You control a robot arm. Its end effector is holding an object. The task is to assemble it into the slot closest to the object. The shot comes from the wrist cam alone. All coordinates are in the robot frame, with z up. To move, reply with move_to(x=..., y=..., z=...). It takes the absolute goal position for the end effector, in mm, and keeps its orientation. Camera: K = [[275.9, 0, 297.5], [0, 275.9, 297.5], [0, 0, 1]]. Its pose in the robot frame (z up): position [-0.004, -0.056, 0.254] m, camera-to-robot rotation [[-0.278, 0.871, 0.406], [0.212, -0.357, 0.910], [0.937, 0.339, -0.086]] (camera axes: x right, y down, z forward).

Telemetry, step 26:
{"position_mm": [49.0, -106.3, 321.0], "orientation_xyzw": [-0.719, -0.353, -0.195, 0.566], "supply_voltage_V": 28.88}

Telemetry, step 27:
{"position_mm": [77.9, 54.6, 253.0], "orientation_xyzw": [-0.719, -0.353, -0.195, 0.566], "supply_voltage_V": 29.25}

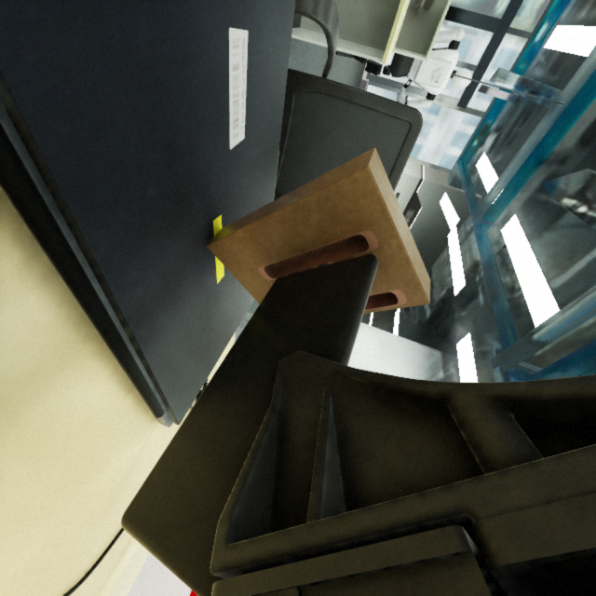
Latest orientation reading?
[-0.719, -0.353, -0.195, 0.566]
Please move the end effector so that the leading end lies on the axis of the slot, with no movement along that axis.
move_to(x=75.6, y=53.4, z=242.4)
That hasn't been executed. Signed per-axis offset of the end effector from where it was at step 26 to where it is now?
[28.9, 160.9, -68.0]
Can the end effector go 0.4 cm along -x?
move_to(x=73.9, y=54.6, z=253.0)
